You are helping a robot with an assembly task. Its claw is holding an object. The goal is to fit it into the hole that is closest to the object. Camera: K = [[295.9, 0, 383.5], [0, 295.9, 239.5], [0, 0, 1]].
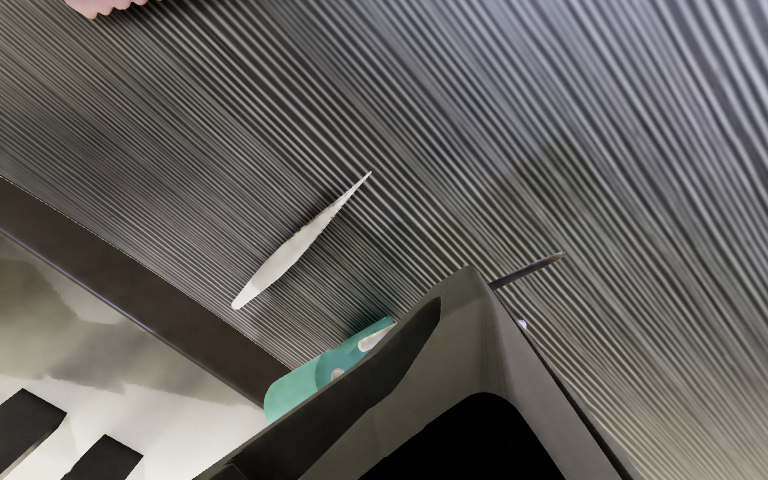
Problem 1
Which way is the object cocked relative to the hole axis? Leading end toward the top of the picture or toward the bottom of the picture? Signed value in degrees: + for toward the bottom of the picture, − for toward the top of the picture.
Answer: -3

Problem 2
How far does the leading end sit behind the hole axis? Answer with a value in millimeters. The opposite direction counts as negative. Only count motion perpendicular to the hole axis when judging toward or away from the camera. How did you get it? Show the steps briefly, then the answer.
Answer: Leading end at (362, 345), hole at (339, 377)
Gap along the axis ≈ 10.2 mm
Pushed straight in, it lands at (344, 355)
Its miss has a component of 13.7 px away from the viewer
Scale that way ≈ 2.17 px/mm
Offset = 13.7 / 2.17 = 6.3 mm
=> 6.3

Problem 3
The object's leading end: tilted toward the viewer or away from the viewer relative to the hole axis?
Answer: Away

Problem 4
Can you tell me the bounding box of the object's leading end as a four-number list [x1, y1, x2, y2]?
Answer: [357, 339, 367, 352]
